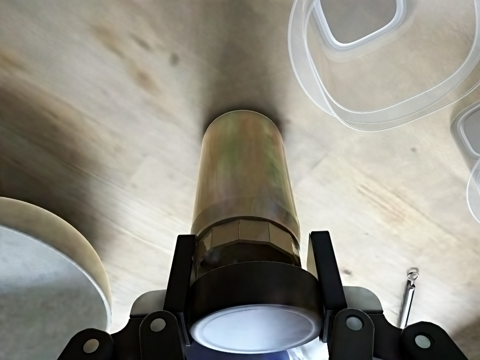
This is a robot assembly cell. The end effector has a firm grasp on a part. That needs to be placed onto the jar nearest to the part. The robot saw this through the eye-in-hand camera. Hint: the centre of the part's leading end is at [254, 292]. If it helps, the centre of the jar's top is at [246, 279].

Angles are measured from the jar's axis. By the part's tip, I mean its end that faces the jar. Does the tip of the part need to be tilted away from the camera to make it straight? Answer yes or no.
yes
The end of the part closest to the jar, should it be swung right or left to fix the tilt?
It should be swung right.
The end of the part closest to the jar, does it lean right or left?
It leans left.
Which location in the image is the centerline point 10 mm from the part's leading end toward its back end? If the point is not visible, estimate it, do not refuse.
[256, 318]
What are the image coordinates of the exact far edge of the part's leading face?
[254, 319]
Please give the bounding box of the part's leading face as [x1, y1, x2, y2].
[189, 257, 319, 319]
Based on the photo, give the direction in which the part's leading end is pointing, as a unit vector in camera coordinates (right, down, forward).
[-0.03, -0.73, 0.68]
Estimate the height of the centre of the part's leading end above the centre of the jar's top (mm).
6
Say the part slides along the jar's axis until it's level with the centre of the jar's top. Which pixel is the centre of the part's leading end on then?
[254, 279]
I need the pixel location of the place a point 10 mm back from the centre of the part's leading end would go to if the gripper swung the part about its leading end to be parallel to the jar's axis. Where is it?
[255, 315]
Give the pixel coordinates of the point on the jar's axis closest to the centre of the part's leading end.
[246, 292]
